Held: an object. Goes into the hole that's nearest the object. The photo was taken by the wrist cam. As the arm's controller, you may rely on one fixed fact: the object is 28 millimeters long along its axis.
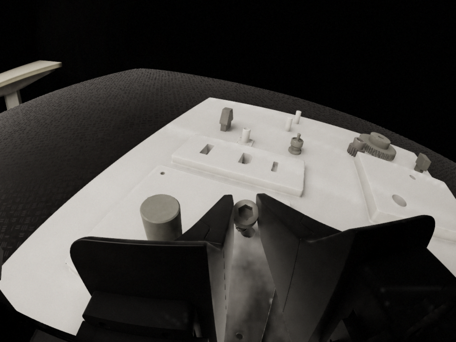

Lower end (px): [241, 225]
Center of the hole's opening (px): [247, 231]
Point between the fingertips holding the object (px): [241, 204]
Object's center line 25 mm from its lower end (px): [245, 213]
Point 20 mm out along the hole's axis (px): [253, 208]
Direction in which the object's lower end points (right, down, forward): [-0.01, 0.45, 0.89]
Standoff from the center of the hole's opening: 4.9 mm
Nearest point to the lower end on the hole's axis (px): [249, 226]
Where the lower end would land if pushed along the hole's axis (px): [240, 230]
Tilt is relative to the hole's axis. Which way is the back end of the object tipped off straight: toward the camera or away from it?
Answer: The back end is tipped toward the camera.
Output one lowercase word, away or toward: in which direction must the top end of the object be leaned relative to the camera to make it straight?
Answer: away
